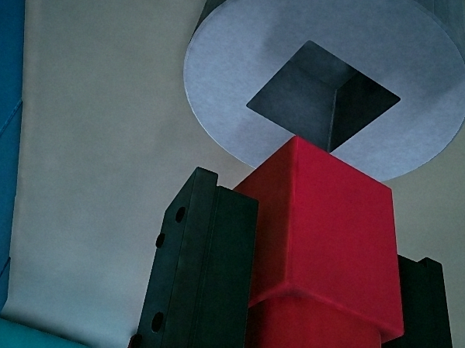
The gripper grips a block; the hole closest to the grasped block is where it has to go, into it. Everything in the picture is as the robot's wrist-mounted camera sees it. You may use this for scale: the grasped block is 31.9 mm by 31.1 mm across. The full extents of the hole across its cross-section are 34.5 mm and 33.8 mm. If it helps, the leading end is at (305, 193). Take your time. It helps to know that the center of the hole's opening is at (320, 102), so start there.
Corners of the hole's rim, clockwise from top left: (309, 39), (402, 99), (328, 154), (244, 105)
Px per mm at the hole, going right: 3.3
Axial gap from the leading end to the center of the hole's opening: 36.4 mm
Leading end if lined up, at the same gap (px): (305, 198)
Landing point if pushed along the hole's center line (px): (320, 96)
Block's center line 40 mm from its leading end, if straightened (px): (282, 341)
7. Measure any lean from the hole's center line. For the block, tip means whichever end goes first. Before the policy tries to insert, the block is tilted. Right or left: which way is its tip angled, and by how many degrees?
Left, 5.0 degrees
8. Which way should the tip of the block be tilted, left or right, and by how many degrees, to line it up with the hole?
Right, 5.0 degrees
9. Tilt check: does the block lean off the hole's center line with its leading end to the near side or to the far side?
Far side
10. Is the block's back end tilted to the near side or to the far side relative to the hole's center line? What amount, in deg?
Near side, 2.9 degrees
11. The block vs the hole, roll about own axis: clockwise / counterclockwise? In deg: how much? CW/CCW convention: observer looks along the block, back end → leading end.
Clockwise, 2.2 degrees
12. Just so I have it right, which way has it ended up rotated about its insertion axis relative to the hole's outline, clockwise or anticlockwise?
Clockwise
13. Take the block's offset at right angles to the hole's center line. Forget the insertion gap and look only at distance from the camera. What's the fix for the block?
Move it away from the camera.
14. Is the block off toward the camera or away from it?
toward
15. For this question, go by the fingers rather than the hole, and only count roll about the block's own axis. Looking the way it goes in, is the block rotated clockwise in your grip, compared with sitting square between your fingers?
Yes
